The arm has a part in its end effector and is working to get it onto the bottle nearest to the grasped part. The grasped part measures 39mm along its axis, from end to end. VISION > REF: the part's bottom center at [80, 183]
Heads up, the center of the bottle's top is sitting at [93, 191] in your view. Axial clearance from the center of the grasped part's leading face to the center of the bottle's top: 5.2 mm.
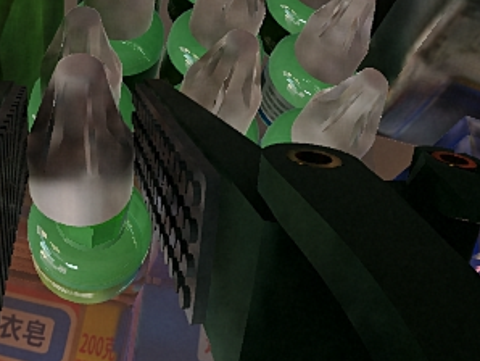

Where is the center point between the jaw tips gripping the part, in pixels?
[79, 128]
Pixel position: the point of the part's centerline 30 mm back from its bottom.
[80, 98]
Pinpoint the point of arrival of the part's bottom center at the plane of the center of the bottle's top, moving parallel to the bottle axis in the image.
[80, 192]
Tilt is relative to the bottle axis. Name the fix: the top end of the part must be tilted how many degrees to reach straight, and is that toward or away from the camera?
13 degrees toward the camera
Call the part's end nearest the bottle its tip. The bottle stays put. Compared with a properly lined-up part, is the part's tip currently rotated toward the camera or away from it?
The tip is rotated 13° toward the camera.
